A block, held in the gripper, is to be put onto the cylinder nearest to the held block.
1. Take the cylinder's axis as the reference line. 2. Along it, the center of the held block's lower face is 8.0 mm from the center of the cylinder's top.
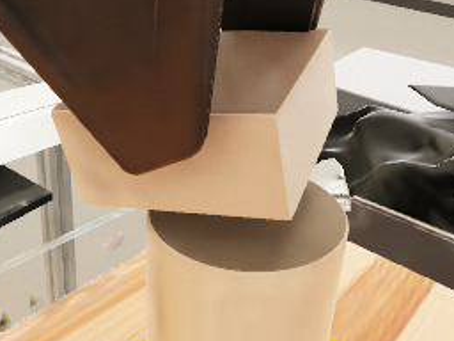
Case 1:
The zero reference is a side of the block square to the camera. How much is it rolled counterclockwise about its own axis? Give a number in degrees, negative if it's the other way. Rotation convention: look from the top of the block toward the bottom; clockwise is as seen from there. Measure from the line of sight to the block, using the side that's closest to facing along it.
-27

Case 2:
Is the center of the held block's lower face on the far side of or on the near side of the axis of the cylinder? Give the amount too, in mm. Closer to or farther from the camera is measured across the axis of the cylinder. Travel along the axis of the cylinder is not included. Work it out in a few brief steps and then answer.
Bottom at (223, 154), cylinder at (250, 209)
Gap along the axis ≈ 8.0 mm
Pushed straight on, it lands at (220, 200)
Its miss has a component of 6.3 px to the far side
Scale that way ≈ 3.44 px/mm
Offset = 6.3 / 3.44 = 1.8 mm
Answer: far side, 1.8 mm

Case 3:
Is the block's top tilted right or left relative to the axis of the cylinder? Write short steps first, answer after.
Bottom at (223, 154)
10 mm back along its center line: (211, 92)
If it were straight, that would be at (228, 90)
The difference has a component of 16.0 px left
At about 7.18 px/mm, that's 16.0 / 7.18 = 2.2 mm
Its top leans asin(2.2 / 10) = 13° that way, so its bottom points right
Answer: left

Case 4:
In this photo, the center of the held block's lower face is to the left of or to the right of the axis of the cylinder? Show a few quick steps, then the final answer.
Bottom at (223, 154), cylinder at (250, 209)
Gap along the axis ≈ 8.0 mm
Pushed straight on, it lands at (220, 200)
Its miss has a component of 30.1 px left
Scale that way ≈ 6.56 px/mm
Offset = 30.1 / 6.56 = 4.6 mm
Answer: left

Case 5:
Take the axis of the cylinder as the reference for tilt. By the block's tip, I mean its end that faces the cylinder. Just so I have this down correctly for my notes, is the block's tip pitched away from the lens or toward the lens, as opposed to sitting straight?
Away

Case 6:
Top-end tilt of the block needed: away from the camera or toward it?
The top end needs tilting 4° away from the camera.
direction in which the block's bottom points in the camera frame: [0.11, 0.88, 0.46]
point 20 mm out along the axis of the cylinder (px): (261, 84)
